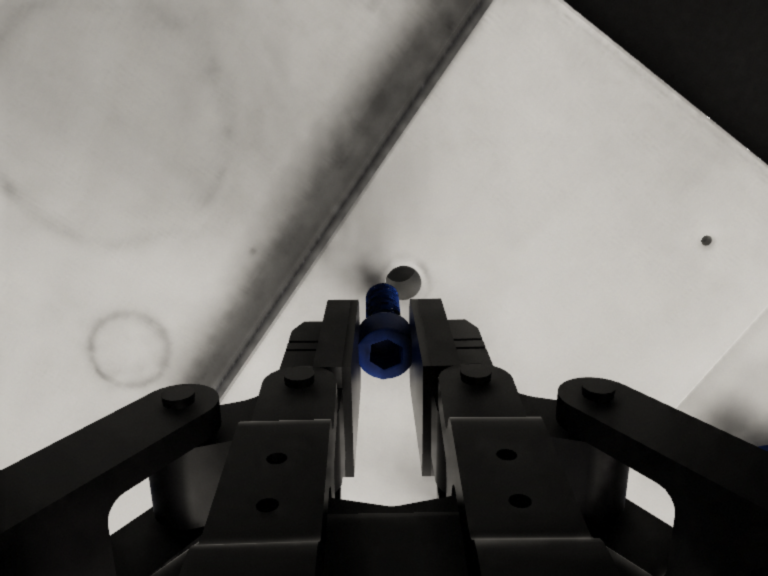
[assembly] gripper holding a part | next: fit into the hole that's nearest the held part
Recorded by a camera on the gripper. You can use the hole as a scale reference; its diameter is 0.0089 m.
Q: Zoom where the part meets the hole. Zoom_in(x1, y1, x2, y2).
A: zoom_in(320, 240, 440, 360)
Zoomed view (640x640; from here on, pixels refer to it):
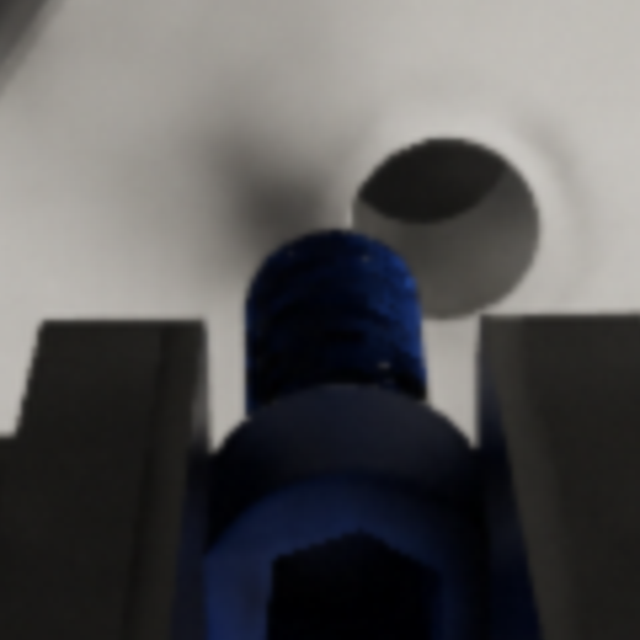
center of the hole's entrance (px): (443, 229)
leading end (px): (331, 303)
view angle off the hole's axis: 19 degrees
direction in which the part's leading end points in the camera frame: [-0.03, -0.43, 0.90]
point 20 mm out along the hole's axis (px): (478, 379)
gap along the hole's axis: 4.1 mm
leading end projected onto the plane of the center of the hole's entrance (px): (327, 274)
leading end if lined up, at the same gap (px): (450, 257)
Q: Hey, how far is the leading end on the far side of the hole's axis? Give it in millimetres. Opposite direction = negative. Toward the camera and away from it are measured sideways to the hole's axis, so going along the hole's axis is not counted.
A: 1.2
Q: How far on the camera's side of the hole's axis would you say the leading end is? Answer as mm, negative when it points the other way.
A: -1.2
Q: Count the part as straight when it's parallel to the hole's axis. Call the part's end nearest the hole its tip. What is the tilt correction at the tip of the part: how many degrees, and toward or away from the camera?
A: 6° away from the camera
